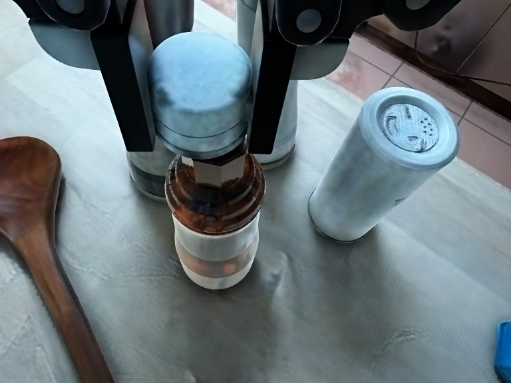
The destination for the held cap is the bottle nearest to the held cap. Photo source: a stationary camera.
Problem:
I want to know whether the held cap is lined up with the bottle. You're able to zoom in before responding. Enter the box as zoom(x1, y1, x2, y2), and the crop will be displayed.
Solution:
zoom(80, 40, 270, 230)
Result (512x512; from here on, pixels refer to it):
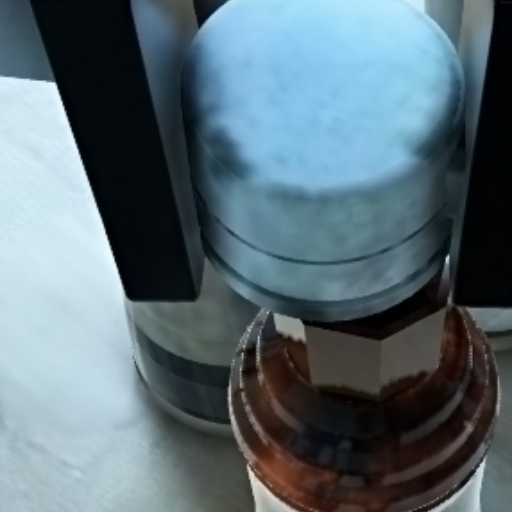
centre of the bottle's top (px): x=364, y=256
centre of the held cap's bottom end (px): x=329, y=208
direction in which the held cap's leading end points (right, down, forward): [-0.11, 0.40, 0.91]

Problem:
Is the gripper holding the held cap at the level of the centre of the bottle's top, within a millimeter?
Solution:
no
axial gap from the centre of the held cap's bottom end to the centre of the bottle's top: 11 mm
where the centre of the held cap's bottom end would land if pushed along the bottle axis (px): x=332, y=264

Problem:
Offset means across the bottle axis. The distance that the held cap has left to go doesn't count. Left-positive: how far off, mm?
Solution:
4 mm

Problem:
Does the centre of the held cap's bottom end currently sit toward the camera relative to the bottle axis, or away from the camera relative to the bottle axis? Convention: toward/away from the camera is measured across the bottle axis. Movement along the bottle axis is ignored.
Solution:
toward

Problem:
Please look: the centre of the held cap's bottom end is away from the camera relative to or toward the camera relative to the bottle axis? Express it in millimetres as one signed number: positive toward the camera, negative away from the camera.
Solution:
1

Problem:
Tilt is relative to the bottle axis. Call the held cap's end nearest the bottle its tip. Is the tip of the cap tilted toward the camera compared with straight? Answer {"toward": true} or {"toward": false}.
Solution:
{"toward": false}

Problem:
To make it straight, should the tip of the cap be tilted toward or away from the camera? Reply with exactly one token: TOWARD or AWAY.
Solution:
TOWARD
